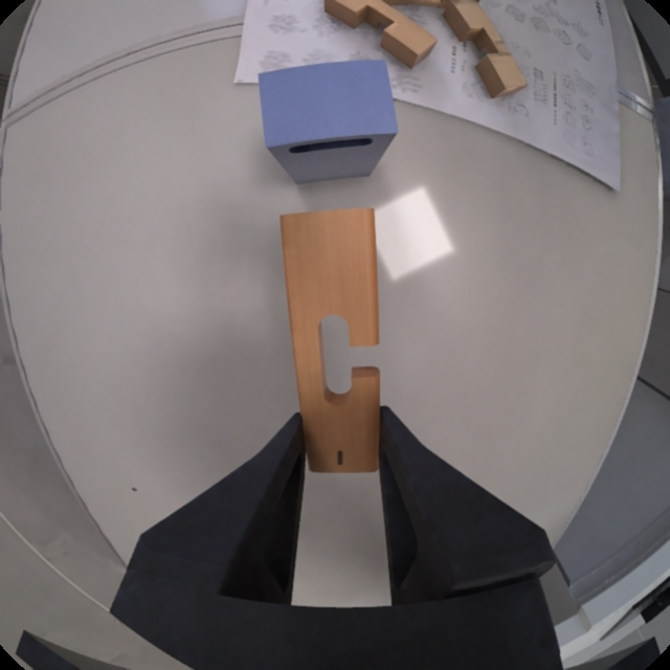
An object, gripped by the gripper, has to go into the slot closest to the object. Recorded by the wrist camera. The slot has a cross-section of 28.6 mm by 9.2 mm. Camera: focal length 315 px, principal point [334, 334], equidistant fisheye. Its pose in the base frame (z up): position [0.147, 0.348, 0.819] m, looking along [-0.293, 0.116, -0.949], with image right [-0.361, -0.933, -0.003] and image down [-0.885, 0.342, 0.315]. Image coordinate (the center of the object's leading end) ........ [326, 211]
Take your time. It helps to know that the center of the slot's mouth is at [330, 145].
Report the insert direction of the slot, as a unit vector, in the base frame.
[0.97, -0.25, 0.00]
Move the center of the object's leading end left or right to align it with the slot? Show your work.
Leading end at [326, 211], slot at [330, 145]
Gap along the axis ≈ 24.5 mm
Pushed straight in, it lands at [316, 134]
Its miss has a component of 12.3 px left
Scale that way ≈ 3.15 px/mm
Offset = 12.3 / 3.15 = 3.9 mm
=> Right
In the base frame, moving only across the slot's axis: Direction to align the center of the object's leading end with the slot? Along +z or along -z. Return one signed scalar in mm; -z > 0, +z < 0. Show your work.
Move right ≈ 3.9 mm, along [-0.25, -0.97, 0.00]
Move farther from the camera ≈ 14.4 mm, along [0.00, 0.00, -1.00]
z: 3.9 × 0.0 + 14.4 × -1.0 = -14.4 mm
=> 14.4
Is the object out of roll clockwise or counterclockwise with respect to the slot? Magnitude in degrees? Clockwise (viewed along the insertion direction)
5 degrees counterclockwise
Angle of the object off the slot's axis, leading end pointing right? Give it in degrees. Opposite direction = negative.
3
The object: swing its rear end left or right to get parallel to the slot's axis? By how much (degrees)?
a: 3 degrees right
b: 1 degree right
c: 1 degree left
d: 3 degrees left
a
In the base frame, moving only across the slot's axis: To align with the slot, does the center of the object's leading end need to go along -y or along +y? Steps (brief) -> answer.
Move right ≈ 3.9 mm, along [-0.25, -0.97, 0.00]
Move farther from the camera ≈ 14.4 mm, along [0.00, 0.00, -1.00]
y: 3.9 × -0.97 + 14.4 × 0.0 = -3.8 mm
=> -y
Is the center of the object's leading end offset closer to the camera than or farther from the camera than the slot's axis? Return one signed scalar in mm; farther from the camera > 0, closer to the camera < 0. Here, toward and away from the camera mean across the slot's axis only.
-14.4
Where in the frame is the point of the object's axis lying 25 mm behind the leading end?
[332, 293]
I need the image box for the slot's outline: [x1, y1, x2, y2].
[288, 138, 372, 153]
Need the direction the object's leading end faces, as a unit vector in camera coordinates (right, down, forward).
[-0.06, -0.95, -0.31]
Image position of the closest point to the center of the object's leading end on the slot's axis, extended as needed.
[339, 213]
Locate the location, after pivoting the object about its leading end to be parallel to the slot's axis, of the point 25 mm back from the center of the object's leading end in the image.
[336, 293]
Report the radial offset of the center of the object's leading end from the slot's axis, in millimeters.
14.9
